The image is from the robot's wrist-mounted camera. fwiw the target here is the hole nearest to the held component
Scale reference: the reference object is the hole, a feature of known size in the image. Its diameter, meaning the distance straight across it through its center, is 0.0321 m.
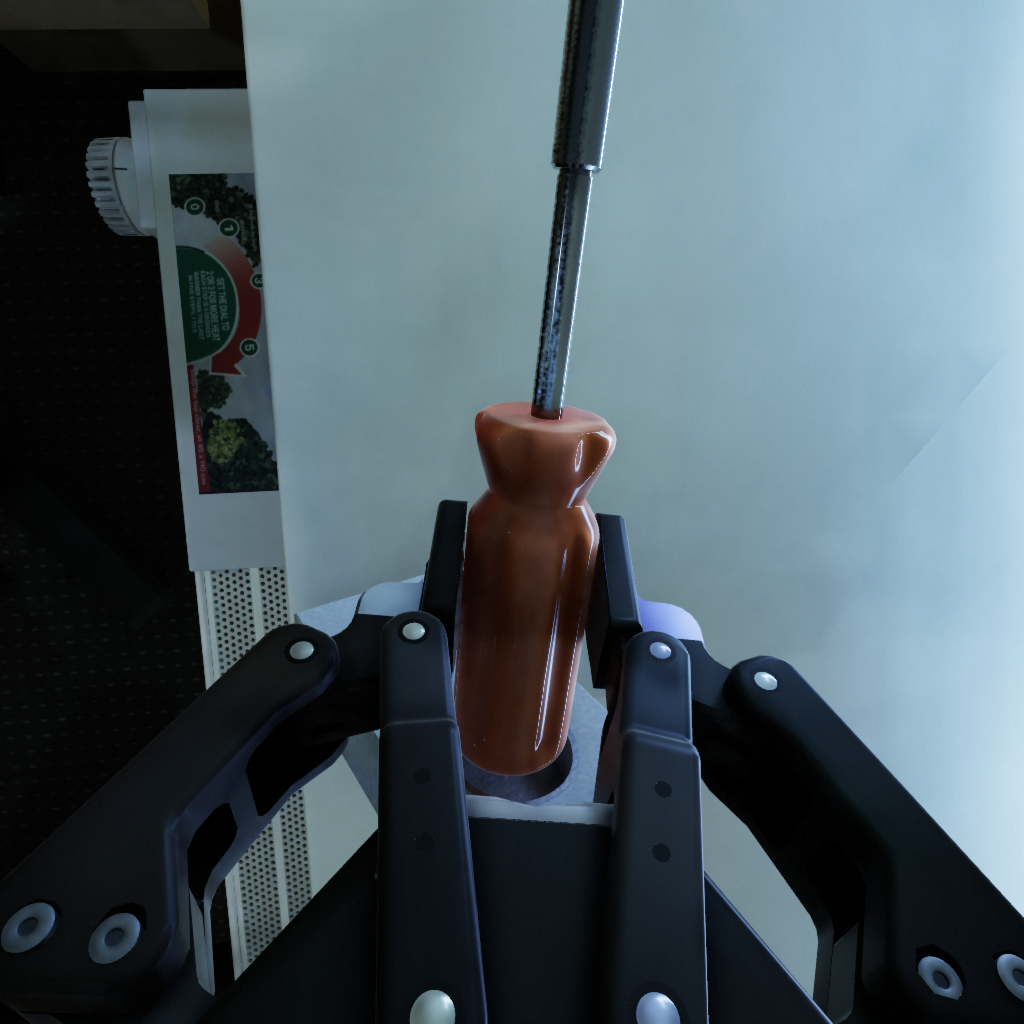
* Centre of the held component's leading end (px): [506, 739]
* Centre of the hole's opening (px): [512, 747]
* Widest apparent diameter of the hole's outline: 122 px
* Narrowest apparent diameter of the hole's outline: 97 px
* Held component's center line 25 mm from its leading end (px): [516, 660]
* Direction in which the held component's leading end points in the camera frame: [-0.10, 0.92, 0.38]
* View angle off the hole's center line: 41 deg
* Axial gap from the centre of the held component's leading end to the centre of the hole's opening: 0.3 cm
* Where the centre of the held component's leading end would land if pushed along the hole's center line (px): [505, 747]
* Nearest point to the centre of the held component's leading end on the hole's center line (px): [513, 740]
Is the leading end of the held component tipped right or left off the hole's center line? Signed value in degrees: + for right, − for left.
2
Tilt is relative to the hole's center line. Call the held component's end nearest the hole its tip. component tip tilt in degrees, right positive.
2
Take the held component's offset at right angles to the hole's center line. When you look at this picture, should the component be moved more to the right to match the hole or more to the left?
right
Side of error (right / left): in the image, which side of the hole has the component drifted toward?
Left
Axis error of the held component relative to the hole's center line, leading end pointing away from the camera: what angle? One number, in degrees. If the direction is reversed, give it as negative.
-6
